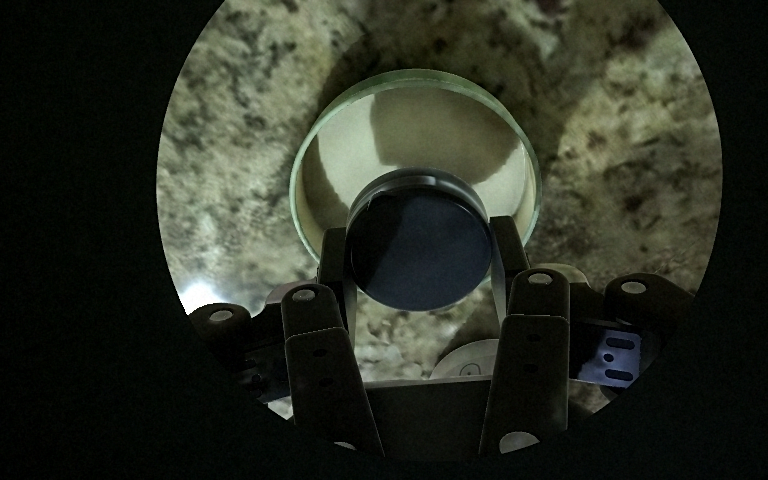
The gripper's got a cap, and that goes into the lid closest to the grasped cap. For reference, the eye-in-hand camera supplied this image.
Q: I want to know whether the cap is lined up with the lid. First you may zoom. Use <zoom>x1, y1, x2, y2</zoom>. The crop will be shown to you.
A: <zoom>210, 0, 630, 420</zoom>
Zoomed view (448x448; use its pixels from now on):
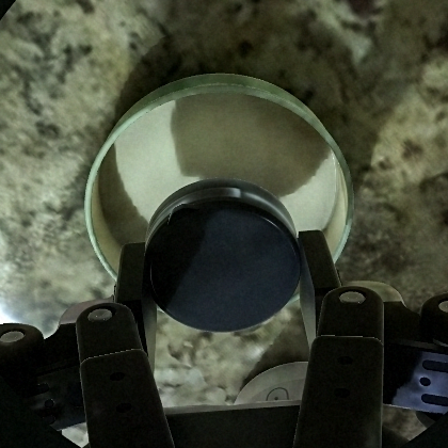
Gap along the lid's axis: 8 mm
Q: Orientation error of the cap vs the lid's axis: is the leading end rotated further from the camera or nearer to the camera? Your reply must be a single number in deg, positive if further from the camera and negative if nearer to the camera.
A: -1
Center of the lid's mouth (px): (218, 216)
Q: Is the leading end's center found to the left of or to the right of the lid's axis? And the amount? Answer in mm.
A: 0 mm
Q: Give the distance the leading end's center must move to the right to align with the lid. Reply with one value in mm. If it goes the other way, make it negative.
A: 0
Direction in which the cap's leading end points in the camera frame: [0.01, -0.55, 0.83]
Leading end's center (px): (220, 243)
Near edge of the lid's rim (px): (213, 92)
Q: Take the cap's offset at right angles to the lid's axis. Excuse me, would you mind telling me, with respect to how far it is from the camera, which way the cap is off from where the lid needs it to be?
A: Too far from the camera
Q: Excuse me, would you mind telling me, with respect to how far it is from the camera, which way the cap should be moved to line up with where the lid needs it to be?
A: Nearer the camera
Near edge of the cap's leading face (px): (217, 176)
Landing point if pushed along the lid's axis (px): (220, 228)
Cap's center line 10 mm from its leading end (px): (221, 264)
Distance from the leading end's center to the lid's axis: 4 mm
